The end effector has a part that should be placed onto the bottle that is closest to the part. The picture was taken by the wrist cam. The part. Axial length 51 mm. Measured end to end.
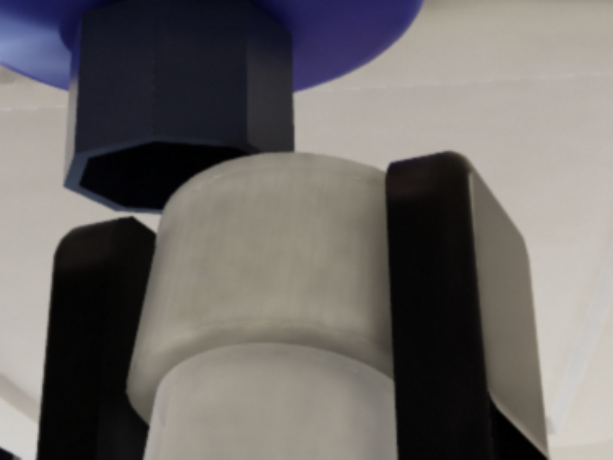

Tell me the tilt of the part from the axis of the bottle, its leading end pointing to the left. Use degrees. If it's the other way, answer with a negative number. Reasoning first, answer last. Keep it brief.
Leading end at (307,249)
10 mm back along its center line: (296,343)
If it were straight, that would be at (310,359)
The difference has a component of 15.5 px to the left
At about 11.38 px/mm, that's 15.5 / 11.38 = 1.4 mm
Its rear end leans asin(1.4 / 10) = 8° that way, so its leading end points to the right
So: -8
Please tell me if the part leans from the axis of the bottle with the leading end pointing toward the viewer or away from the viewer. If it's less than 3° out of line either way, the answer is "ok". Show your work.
If it were straight, the part would be seen about 72° from end-on
It's seen about 54° from end-on
Its rear end leans 72 - 54 = 18° toward the viewer, so its leading end points away from the viewer
So: away
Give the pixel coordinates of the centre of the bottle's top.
(178,179)
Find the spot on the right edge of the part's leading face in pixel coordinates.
(458,264)
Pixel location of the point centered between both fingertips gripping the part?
(291,225)
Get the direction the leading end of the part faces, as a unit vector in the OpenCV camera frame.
[0.10, -0.67, 0.73]
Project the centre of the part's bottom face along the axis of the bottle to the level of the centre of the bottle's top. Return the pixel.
(305,177)
